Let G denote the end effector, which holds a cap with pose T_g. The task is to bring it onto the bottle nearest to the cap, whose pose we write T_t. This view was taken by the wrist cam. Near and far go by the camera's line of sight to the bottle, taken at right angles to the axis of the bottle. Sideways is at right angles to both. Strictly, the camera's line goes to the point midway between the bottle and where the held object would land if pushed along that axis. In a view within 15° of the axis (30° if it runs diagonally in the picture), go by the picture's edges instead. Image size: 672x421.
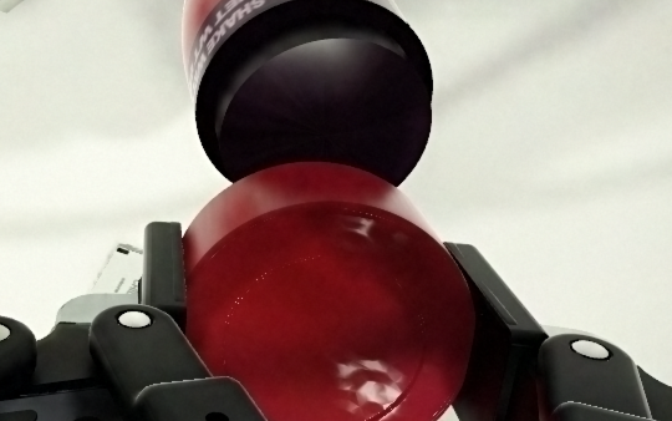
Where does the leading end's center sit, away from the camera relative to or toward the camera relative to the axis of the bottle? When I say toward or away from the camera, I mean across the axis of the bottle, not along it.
away

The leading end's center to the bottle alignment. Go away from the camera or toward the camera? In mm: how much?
toward, 11.9 mm

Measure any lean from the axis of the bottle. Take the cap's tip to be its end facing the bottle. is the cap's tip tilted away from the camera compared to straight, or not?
yes

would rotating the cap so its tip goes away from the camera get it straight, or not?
no
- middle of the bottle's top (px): (325, 135)
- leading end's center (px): (305, 289)
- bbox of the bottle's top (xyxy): [220, 38, 432, 220]
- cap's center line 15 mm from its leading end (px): (317, 330)
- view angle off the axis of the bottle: 34.4 degrees
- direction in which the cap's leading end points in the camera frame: [0.04, -0.33, 0.94]
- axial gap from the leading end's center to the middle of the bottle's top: 27.6 mm
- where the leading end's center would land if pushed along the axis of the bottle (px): (279, 201)
